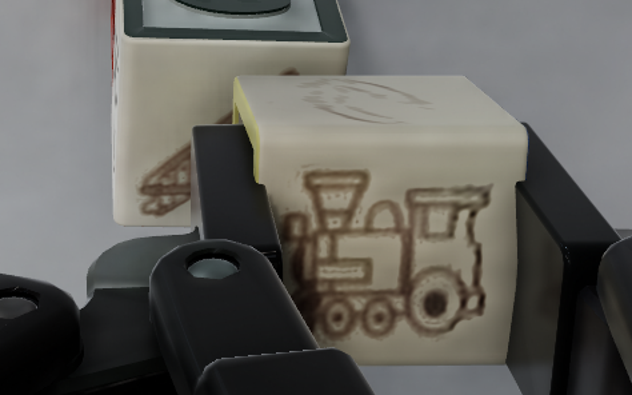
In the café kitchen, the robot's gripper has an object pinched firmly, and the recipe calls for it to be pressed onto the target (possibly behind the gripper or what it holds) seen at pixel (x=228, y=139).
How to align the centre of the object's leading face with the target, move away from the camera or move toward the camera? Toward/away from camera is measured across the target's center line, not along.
toward

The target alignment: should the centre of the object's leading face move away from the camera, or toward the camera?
toward

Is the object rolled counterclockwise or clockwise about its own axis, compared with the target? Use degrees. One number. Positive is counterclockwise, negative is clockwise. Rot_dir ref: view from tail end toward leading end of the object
2

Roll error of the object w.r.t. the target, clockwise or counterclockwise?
counterclockwise

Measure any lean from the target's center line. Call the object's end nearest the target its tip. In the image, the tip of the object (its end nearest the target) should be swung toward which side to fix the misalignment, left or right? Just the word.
right

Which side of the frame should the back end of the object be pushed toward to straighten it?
Left

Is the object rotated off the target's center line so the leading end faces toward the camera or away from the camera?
away

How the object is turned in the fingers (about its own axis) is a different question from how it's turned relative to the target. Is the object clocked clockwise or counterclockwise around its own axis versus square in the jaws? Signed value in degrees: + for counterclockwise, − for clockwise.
-1
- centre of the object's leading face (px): [344, 178]
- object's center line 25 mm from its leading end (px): [381, 241]
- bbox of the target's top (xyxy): [113, 37, 353, 232]
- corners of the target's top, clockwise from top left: [121, 37], [353, 43], [325, 232], [113, 228]
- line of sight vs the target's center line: 34°
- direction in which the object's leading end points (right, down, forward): [-0.04, -0.23, 0.97]
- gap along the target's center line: 7.0 mm
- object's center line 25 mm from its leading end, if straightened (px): [377, 303]
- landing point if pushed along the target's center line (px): [336, 148]
